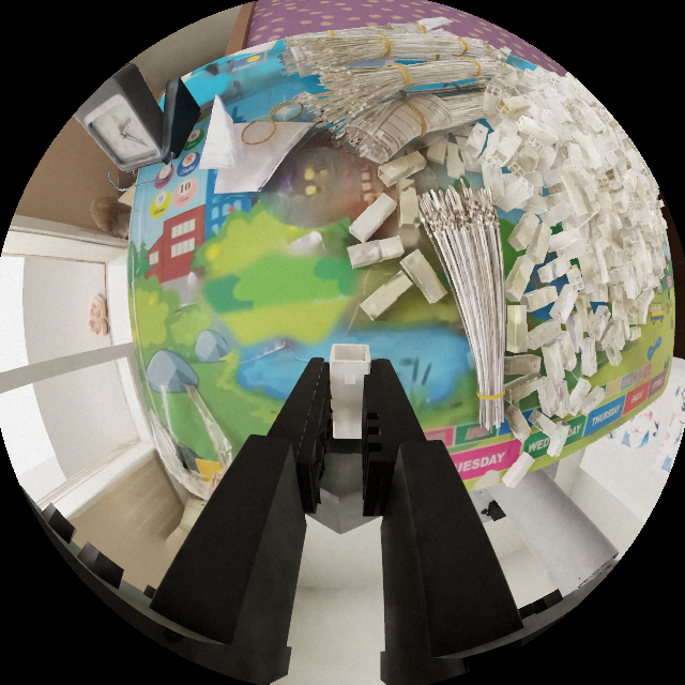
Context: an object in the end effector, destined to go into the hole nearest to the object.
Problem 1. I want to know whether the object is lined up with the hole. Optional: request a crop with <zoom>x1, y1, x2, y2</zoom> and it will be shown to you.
<zoom>280, 320, 440, 480</zoom>
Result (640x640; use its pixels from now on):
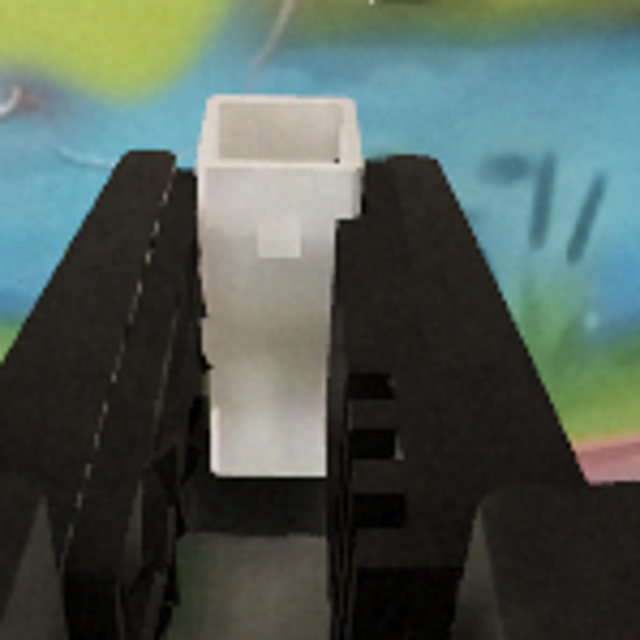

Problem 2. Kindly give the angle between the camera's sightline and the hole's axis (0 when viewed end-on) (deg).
45

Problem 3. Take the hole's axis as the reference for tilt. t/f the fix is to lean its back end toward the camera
false

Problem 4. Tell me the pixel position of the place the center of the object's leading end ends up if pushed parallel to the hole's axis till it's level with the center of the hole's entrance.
(273, 483)

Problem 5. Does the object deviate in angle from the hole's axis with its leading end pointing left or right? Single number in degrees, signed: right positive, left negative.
-1

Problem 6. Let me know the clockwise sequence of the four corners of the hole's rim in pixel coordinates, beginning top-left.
(186, 429), (329, 432), (330, 538), (168, 533)

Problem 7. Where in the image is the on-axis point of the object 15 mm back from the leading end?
(277, 276)

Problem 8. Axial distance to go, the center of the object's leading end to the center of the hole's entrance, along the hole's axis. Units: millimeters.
5.4 mm

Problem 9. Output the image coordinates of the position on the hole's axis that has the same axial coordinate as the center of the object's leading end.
(253, 431)

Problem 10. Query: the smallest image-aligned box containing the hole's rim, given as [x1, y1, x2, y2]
[168, 429, 330, 538]

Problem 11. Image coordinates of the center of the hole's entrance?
(253, 481)
